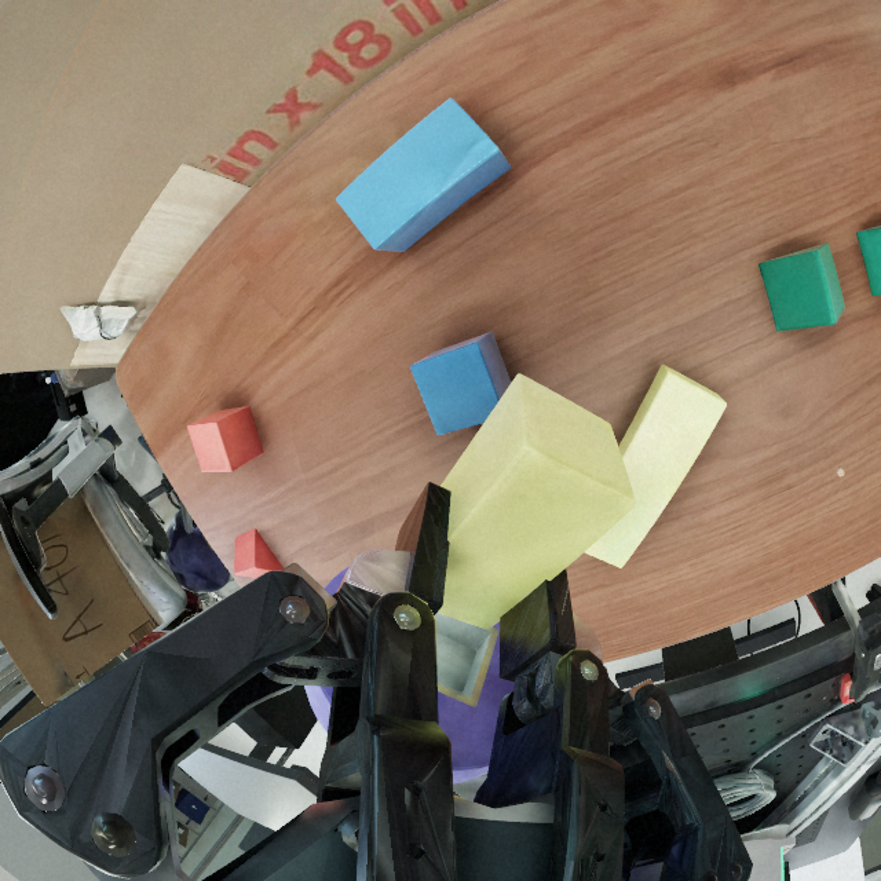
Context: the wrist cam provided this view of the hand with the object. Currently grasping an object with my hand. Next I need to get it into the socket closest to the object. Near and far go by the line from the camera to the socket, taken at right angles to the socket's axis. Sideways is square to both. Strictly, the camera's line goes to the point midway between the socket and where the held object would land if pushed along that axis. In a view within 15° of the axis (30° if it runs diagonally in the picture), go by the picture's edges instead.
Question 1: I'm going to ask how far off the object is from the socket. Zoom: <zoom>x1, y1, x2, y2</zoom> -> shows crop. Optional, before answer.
<zoom>190, 320, 670, 800</zoom>
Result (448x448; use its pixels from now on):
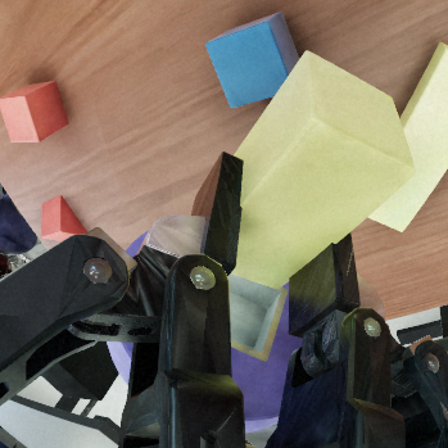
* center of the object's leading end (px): (242, 238)
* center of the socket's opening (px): (235, 304)
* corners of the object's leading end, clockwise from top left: (209, 189), (282, 218), (278, 290), (193, 262)
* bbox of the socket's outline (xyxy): [182, 259, 281, 353]
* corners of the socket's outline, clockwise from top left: (213, 259), (281, 291), (261, 353), (182, 316)
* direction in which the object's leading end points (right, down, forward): [-0.44, 0.69, 0.58]
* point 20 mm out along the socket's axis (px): (256, 272)
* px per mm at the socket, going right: 2.8
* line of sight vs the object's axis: 41 deg
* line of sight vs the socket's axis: 38 deg
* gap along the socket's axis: 27.6 mm
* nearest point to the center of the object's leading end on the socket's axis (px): (265, 258)
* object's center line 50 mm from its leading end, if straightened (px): (310, 107)
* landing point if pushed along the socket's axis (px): (215, 286)
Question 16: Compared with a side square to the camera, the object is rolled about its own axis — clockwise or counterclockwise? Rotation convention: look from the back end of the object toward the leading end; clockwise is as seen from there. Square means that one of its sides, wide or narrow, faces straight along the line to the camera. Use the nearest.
counterclockwise
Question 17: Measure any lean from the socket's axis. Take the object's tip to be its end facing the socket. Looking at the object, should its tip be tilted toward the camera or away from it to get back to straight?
toward
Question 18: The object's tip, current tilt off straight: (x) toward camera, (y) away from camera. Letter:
y
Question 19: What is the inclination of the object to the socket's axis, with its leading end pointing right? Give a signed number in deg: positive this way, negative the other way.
-10
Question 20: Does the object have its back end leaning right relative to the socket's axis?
yes
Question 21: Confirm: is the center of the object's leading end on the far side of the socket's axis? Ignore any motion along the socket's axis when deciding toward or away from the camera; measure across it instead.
yes
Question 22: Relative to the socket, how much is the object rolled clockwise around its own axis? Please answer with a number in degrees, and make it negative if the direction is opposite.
-15
